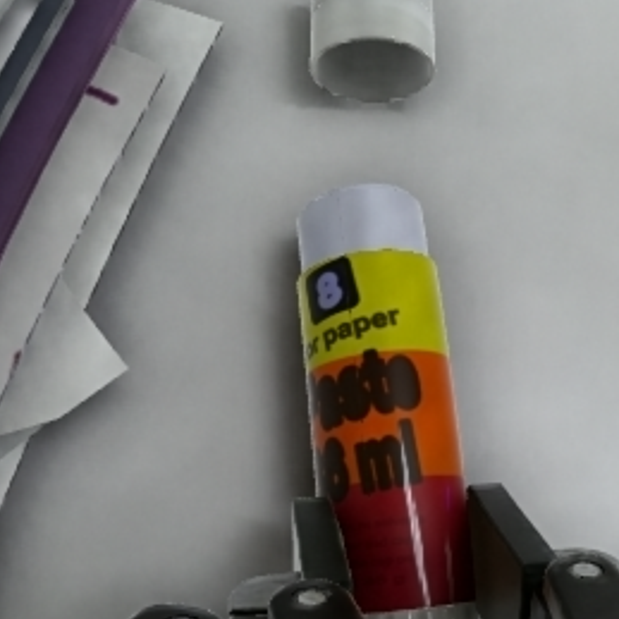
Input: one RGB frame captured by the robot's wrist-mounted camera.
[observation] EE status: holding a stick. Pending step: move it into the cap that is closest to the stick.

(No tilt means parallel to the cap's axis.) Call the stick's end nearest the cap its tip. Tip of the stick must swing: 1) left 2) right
2

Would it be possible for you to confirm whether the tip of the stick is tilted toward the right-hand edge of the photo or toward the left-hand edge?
It is tilted toward the left-hand edge.

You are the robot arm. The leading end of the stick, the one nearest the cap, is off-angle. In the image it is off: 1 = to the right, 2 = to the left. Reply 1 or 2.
2

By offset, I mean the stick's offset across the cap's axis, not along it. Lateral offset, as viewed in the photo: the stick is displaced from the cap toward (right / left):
Left

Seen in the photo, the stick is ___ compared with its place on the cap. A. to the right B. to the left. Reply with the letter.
B
